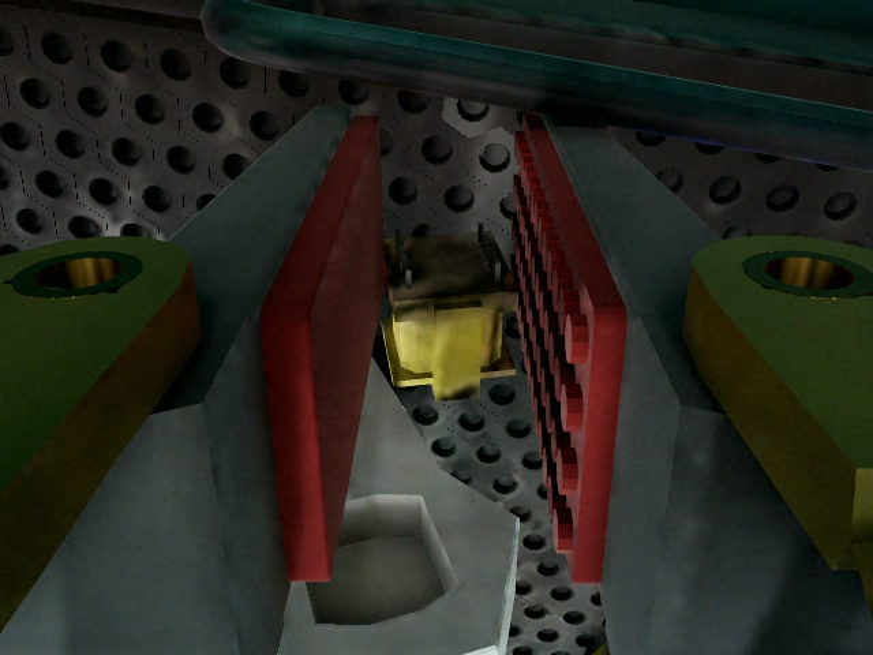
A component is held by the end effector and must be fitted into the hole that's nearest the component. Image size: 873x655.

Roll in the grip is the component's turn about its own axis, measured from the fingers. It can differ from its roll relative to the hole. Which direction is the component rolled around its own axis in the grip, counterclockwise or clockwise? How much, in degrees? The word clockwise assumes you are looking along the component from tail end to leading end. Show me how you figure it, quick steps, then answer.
Across its leading end, its midline runs from (387, 363) to (502, 351)
Square in the fingers, that would run from (387, 357) to (504, 357)
So it's rolled about 10° counterclockwise
Answer: counterclockwise, 10 degrees

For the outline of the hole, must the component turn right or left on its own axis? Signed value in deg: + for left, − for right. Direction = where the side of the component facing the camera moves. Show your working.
Across its leading end, its midline runs from (387, 363) to (502, 351)
Matched to the hole, that would run from (389, 368) to (500, 346)
So it's rolled about 9° left
Answer: -9

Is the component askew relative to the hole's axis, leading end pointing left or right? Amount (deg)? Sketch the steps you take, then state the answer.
Leading end at (445, 357)
10 mm back along its center line: (445, 292)
If it were straight, that would be at (445, 292)
The difference has a component of 0.6 px right
At about 8.11 px/mm, that's 0.6 / 8.11 = 0.1 mm
Its tail end leans asin(0.1 / 10) = 1° that way, so its leading end points left
Answer: left, 1 degree

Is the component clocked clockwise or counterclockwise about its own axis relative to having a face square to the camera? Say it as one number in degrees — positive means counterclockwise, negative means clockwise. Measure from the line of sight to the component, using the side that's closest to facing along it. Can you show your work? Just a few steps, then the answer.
Across its leading end, its midline runs from (387, 363) to (502, 351)
Square to the camera, that would run from (387, 357) to (504, 357)
So it's rolled about 10° counterclockwise
Answer: 10

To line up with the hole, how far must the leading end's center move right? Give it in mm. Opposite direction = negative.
-11.2

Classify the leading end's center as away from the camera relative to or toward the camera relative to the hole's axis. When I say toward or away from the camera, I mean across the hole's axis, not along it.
away
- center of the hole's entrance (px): (372, 554)
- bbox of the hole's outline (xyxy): [293, 494, 455, 625]
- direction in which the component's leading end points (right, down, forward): [0.00, 0.83, 0.56]

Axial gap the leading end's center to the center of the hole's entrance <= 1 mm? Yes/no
no
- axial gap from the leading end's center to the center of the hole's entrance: 32.5 mm
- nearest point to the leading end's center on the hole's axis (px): (358, 380)
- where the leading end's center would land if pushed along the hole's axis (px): (446, 529)
